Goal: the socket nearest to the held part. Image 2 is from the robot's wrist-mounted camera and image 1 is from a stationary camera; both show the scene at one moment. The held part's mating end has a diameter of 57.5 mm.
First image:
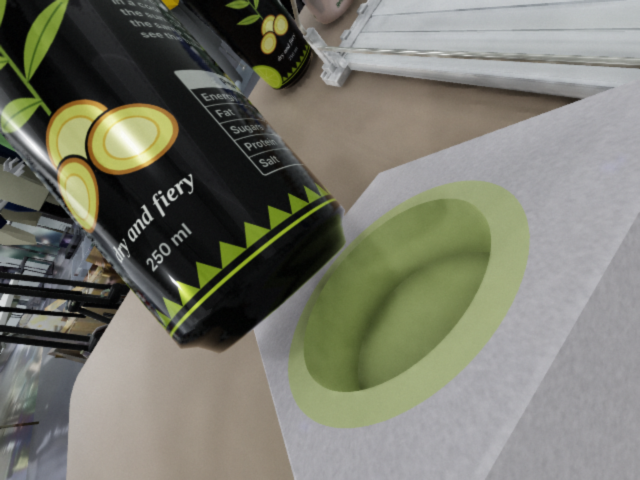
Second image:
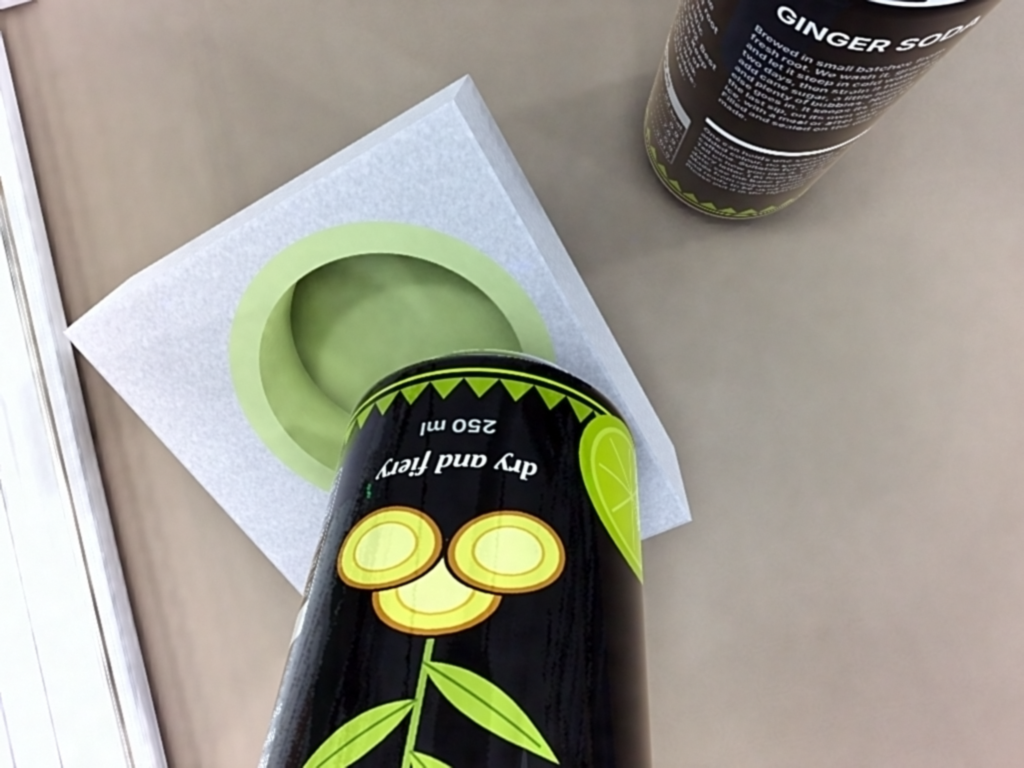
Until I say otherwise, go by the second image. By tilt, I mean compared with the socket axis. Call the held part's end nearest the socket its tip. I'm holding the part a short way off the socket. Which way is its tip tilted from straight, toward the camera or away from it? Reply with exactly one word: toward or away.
toward

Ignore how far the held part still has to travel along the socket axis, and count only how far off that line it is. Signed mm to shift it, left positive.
23.0 mm

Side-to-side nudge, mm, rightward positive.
-23.0 mm

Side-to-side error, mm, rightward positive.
23.0 mm

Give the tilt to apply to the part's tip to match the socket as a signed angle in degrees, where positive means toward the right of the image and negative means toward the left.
+3.0°

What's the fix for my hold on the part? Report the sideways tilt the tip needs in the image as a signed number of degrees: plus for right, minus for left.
3.0°

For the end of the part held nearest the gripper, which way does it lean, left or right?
right
